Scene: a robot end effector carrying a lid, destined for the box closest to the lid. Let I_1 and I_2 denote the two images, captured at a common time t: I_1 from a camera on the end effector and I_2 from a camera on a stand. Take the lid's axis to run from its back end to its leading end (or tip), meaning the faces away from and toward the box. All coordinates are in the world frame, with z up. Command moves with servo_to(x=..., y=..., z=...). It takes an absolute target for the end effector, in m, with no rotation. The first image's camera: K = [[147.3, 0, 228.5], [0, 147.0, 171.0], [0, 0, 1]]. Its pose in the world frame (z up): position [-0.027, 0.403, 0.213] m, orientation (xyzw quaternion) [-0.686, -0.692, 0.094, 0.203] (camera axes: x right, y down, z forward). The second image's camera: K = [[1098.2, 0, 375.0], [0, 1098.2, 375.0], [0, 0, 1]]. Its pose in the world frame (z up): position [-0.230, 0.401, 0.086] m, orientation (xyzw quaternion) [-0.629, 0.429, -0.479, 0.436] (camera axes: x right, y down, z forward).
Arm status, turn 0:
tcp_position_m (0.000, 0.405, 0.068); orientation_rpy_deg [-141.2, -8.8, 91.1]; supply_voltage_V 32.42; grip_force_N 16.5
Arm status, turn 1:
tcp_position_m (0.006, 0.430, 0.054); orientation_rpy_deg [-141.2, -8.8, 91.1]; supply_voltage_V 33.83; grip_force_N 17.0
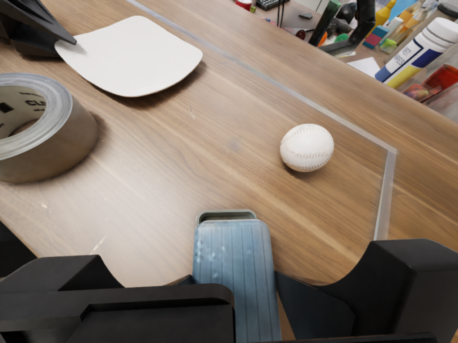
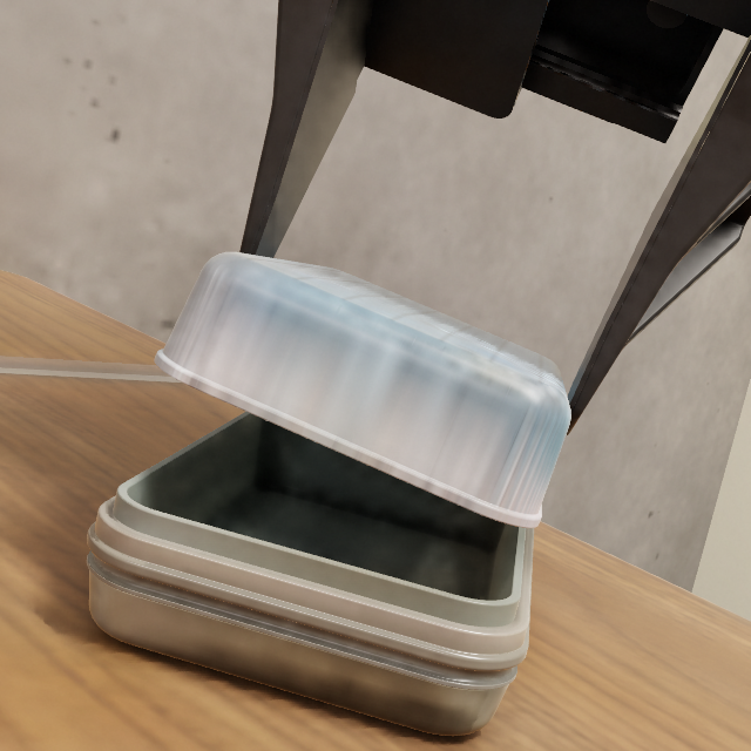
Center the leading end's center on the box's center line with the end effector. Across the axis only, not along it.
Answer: servo_to(x=-0.009, y=0.429, z=0.054)

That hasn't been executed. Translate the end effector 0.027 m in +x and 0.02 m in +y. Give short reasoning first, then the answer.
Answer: Now at (0.006, 0.430, 0.054)
Move by (0.027, 0.020, 0.000)
x: 0.006 + 0.027 = 0.033
y: 0.430 + 0.020 = 0.450
z: 0.054 + 0.000 = 0.054
Answer: servo_to(x=0.033, y=0.450, z=0.054)
